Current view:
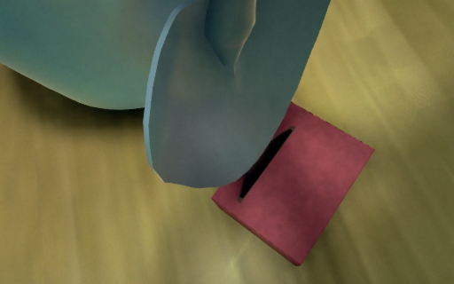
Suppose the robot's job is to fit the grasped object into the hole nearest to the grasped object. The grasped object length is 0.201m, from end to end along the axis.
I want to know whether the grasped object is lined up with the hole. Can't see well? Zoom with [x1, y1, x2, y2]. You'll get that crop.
[120, 0, 400, 280]
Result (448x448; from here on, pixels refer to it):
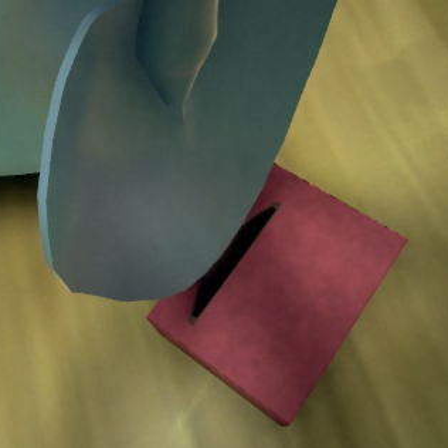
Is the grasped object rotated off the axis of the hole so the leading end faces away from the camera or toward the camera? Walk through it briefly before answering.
If it were straight, the grasped object would be seen about 19° from end-on
It's seen about 23° from end-on
Its back end leans 23 - 19 = 4° away from the camera, so its leading end points toward the camera
Answer: Toward
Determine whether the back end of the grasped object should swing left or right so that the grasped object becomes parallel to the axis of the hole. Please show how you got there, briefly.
Leading end at (222, 250)
50 mm back along its center line: (198, 147)
If it were straight, that would be at (213, 160)
The difference has a component of 14.0 px left
At about 5.46 px/mm, that's 14.0 / 5.46 = 2.6 mm
Its back end leans asin(2.6 / 50) = 3° that way, so its leading end points right
Answer: Right
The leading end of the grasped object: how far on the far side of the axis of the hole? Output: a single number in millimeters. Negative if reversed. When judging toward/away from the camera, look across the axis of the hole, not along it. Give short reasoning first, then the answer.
Leading end at (222, 250), hole at (228, 256)
Gap along the axis ≈ 10.0 mm
Pushed straight in, it lands at (223, 261)
Its miss has a component of 4.6 px toward the camera
Scale that way ≈ 3.28 px/mm
Offset = 4.6 / 3.28 = 1.4 mm
Answer: -1.4
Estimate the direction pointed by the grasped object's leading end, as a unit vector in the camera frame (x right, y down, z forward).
[0.18, 0.42, 0.89]
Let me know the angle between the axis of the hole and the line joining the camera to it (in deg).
18°
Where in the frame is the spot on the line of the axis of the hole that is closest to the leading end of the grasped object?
(228, 244)
